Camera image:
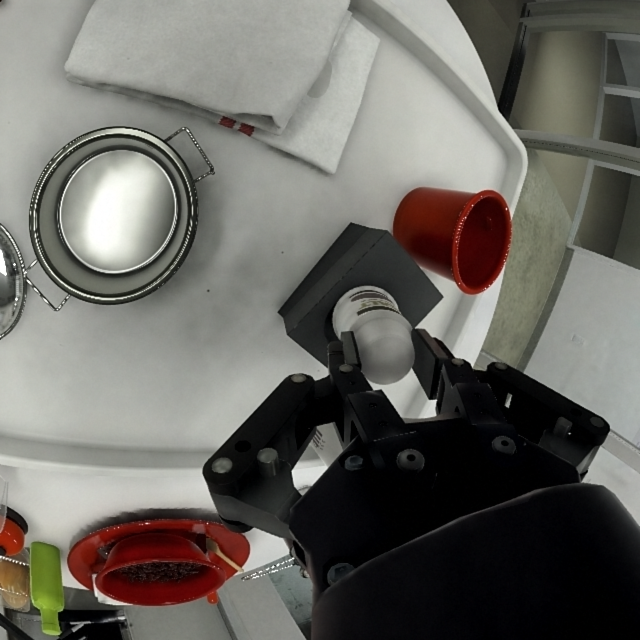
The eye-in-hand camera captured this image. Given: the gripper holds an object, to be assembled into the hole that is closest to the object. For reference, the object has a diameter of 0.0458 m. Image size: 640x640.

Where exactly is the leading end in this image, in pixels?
x=366, y=318

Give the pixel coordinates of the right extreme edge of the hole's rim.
x=389, y=325

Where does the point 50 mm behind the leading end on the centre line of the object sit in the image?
x=380, y=346

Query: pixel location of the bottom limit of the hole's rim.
x=356, y=358

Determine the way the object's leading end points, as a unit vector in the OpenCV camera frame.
[-0.02, -0.31, 0.95]

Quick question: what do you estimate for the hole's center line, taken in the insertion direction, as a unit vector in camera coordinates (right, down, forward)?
[-0.17, -0.31, 0.93]

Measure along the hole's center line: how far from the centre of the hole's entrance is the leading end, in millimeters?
6 mm

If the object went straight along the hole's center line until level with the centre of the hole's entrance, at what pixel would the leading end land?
x=363, y=316

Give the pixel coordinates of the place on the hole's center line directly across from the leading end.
x=359, y=329

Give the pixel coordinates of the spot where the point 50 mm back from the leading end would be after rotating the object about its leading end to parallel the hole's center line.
x=393, y=347

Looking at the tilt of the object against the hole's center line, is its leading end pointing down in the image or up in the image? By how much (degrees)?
down, 1°

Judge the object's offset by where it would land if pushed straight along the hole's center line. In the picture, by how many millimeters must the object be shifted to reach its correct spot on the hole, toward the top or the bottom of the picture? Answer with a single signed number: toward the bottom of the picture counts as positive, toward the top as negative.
+8 mm

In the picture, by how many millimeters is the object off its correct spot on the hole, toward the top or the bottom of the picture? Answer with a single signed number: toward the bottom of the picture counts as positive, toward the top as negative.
-8 mm

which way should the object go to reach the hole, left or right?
left

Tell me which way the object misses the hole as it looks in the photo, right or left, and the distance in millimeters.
Right, 4 millimeters
